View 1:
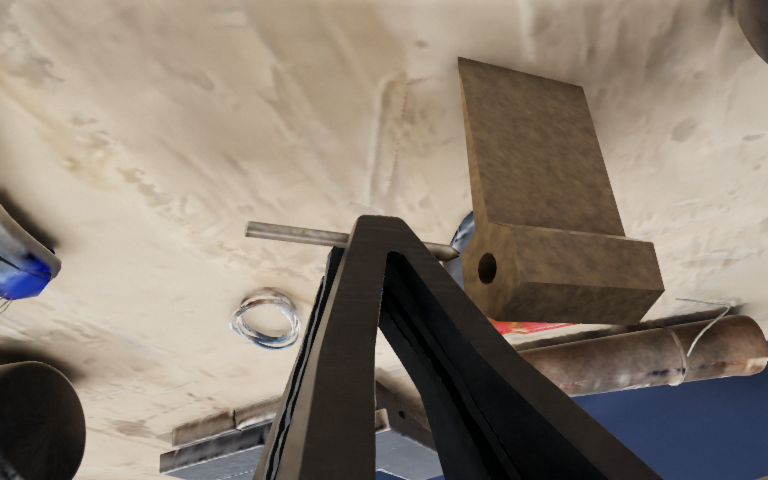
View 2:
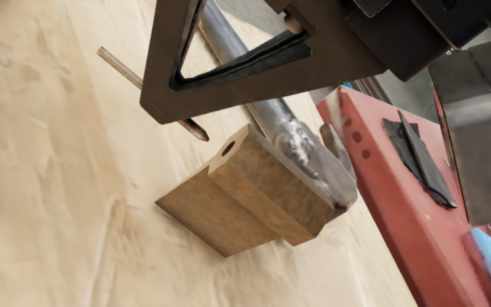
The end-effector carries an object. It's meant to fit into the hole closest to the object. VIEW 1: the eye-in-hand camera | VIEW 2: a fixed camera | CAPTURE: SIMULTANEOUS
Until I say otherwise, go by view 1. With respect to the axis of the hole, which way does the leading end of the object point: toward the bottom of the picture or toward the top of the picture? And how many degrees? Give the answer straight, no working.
2 degrees down
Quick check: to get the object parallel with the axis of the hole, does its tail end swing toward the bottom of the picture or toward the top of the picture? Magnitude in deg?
2 degrees down
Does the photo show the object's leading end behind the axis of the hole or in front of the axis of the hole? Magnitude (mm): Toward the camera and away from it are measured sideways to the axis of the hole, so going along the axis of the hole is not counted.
1.5 mm behind
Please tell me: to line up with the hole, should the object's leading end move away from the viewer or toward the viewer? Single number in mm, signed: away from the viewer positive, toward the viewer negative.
-1.5
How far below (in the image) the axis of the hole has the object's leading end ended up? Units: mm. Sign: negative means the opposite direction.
-2.7
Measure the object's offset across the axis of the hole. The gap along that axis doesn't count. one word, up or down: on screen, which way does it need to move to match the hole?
down
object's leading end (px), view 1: (458, 254)
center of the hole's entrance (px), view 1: (487, 268)
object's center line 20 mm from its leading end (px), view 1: (379, 244)
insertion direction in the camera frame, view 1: [0.91, 0.08, 0.41]
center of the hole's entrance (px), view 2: (228, 148)
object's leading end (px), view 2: (208, 140)
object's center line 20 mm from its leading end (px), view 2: (165, 104)
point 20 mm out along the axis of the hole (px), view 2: (186, 112)
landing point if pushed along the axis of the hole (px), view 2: (223, 152)
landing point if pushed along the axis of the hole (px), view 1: (484, 256)
